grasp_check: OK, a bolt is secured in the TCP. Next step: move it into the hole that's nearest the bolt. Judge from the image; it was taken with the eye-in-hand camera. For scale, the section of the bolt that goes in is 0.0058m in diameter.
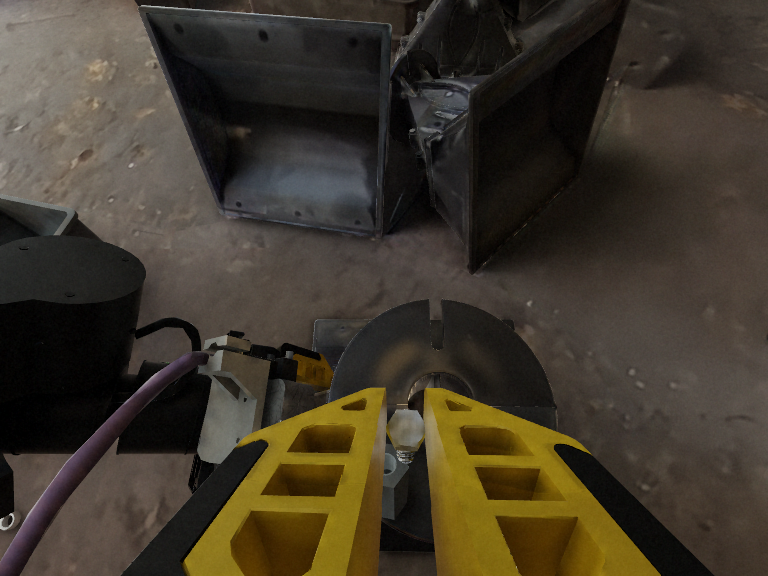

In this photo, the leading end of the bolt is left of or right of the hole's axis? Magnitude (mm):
Right, 6.8 mm
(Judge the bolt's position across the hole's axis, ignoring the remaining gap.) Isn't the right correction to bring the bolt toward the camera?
No
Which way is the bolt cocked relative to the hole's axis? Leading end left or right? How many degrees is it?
Right, 0.7°
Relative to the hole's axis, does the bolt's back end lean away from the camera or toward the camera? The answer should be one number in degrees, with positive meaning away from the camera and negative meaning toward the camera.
-5.4
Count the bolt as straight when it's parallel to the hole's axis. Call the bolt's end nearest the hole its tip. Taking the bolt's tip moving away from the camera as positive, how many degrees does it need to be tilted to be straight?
-5.4°
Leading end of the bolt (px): [405, 454]
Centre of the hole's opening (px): [385, 464]
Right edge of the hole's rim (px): [395, 464]
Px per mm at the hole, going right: 2.8
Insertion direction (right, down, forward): [0.02, 0.74, 0.68]
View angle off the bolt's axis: 16.2°
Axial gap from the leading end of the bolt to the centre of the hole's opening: 17.1 mm
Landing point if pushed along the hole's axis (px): [404, 474]
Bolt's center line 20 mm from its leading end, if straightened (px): [407, 425]
